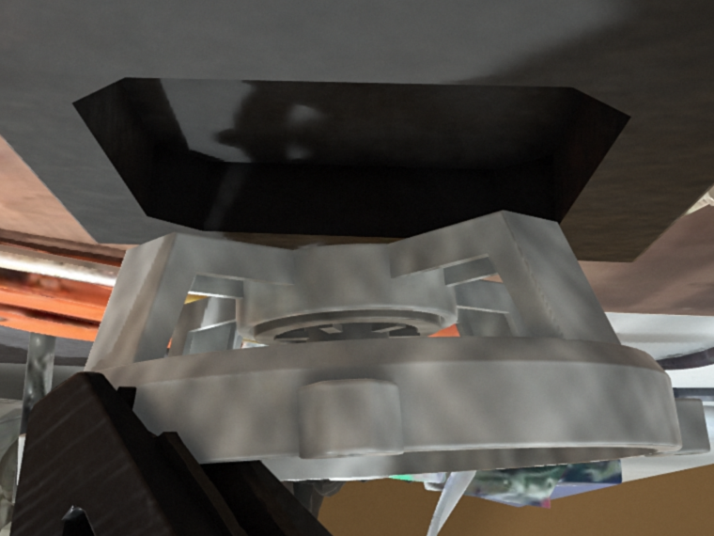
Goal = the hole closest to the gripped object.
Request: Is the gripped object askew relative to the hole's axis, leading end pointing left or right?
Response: Left
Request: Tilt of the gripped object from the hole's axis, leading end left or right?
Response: Left
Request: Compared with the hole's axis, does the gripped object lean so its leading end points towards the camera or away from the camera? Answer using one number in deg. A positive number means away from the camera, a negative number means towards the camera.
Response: -1
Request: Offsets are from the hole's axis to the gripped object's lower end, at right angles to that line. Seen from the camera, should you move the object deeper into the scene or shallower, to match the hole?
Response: Shallower
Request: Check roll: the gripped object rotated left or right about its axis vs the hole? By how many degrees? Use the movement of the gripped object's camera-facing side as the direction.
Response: Left, 1 deg
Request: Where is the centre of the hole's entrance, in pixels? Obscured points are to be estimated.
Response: (346, 175)
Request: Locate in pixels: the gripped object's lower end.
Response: (342, 269)
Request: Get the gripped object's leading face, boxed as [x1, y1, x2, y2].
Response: [109, 204, 572, 314]
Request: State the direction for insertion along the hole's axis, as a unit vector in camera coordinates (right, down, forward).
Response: [0.06, -0.93, 0.35]
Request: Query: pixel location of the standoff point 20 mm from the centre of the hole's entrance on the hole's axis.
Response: (342, 313)
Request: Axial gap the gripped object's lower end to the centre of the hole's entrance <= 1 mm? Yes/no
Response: No
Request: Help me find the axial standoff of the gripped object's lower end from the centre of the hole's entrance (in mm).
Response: 10.8 mm
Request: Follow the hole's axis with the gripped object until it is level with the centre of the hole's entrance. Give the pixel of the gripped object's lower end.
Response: (344, 201)
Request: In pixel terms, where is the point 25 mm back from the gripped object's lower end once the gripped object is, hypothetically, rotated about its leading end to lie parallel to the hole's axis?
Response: (337, 439)
